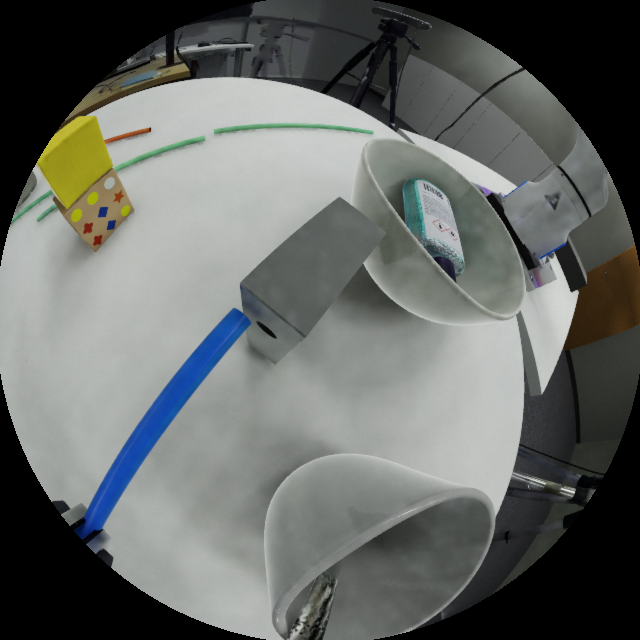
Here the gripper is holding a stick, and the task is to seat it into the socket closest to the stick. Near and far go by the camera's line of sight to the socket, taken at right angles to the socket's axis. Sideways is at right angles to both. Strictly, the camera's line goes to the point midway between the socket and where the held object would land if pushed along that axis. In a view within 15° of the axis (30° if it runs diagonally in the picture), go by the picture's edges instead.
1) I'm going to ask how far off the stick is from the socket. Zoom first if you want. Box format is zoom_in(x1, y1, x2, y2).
zoom_in(170, 250, 310, 390)
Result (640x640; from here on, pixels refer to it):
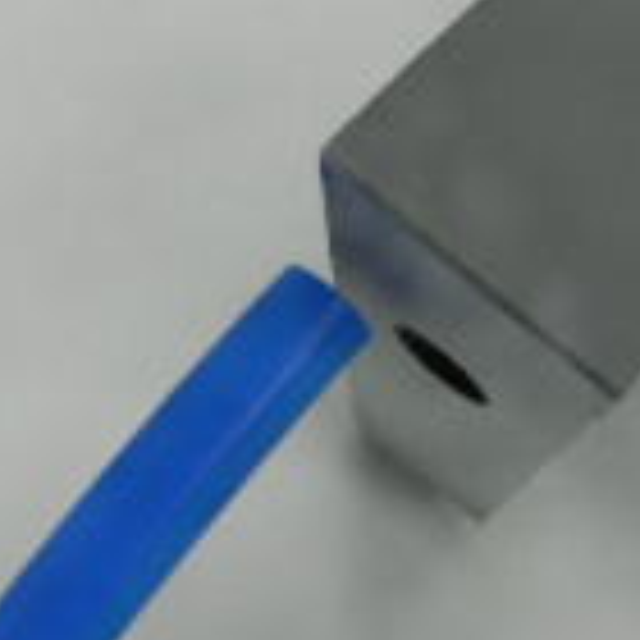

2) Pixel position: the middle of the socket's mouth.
[440, 365]

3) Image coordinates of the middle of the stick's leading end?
[329, 300]

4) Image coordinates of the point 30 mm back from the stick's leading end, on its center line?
[50, 622]

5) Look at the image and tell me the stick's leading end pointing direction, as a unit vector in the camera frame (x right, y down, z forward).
[0.55, -0.71, 0.44]

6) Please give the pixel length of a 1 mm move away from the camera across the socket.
2.8

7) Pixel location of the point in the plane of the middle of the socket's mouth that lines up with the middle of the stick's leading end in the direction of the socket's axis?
[359, 267]

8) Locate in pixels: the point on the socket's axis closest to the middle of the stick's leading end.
[413, 397]

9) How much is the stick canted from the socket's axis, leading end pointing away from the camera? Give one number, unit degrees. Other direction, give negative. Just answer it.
3.3

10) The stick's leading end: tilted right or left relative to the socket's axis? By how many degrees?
right, 0.9°

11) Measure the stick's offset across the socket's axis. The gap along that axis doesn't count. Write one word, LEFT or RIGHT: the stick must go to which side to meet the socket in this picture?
RIGHT

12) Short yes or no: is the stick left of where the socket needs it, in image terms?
Yes

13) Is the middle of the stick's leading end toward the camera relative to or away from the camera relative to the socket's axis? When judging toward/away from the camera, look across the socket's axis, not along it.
toward

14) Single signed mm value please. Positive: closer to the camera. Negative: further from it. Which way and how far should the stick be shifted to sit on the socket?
-6.4
